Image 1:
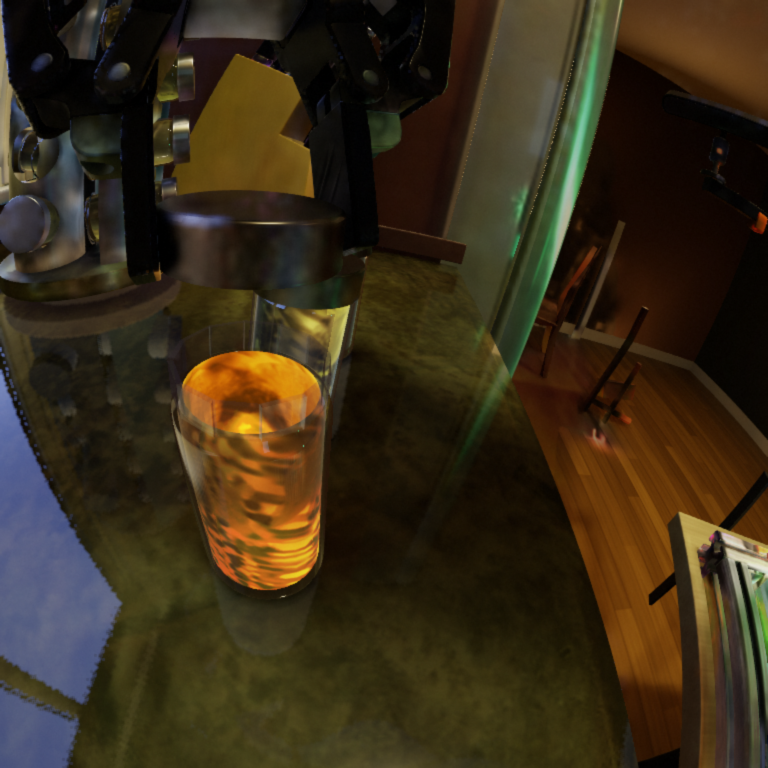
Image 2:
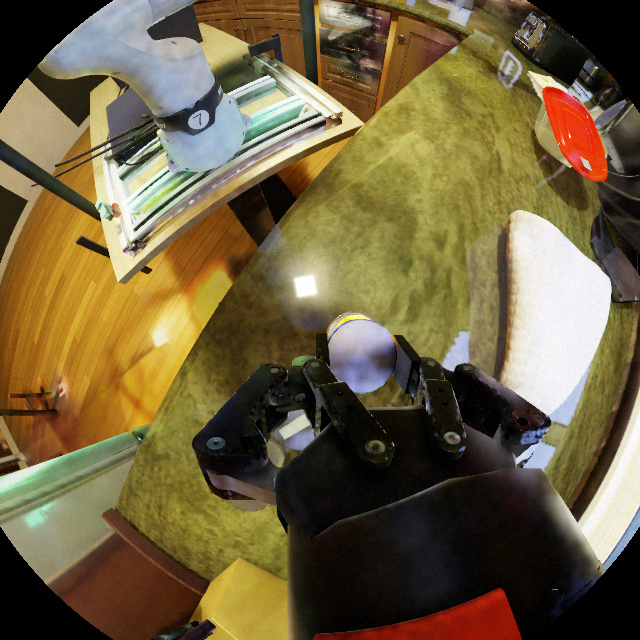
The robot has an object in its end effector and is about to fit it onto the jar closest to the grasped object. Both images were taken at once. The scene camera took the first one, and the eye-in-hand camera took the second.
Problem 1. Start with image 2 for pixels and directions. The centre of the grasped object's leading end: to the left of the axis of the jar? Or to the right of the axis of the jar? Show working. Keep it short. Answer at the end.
Leading end at (358, 354), jar at (357, 338)
Gap along the axis ≈ 20.9 mm
Pushed straight on, it lands at (355, 353)
Its miss has a component of 2.6 px to the left
Scale that way ≈ 1.37 px/mm
Offset = 2.6 / 1.37 = 1.9 mm
Final answer: left
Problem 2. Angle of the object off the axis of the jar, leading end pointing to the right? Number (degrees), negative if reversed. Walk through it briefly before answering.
Leading end at (358, 354)
10 mm back along its center line: (360, 355)
If it were straight, that would be at (360, 355)
The difference has a component of 0.2 px to the right
At about 1.63 px/mm, that's 0.2 / 1.63 = 0.1 mm
Its tail end leans asin(0.1 / 10) = 1° that way, so its leading end points to the left
Final answer: -1
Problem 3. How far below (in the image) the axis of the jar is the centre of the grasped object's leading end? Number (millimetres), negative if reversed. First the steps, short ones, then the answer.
Leading end at (358, 354), jar at (357, 338)
Gap along the axis ≈ 20.9 mm
Pushed straight on, it lands at (355, 353)
Its miss has a component of 15.7 px toward the bottom of the picture
Scale that way ≈ 1.38 px/mm
Offset = 15.7 / 1.38 = 11.4 mm
Final answer: +11.4
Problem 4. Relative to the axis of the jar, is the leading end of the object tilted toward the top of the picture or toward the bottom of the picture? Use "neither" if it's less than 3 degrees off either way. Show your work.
Leading end at (358, 354)
10 mm back along its center line: (360, 355)
If it were straight, that would be at (360, 355)
The difference has a component of 0.2 px toward the bottom of the picture
At about 1.65 px/mm, that's 0.2 / 1.65 = 0.1 mm
Its tail end leans asin(0.1 / 10) = 1° that way, so its leading end points toward the top of the picture
Final answer: neither
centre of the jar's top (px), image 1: (250, 355)
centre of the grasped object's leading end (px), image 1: (249, 255)
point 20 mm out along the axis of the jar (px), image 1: (254, 275)
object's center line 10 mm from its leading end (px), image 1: (252, 214)
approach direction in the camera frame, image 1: [-0.20, 0.82, 0.54]
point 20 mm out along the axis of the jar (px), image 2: (361, 337)
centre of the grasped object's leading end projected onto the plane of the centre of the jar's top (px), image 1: (245, 332)
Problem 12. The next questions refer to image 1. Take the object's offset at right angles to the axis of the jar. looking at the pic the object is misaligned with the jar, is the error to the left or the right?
to the left
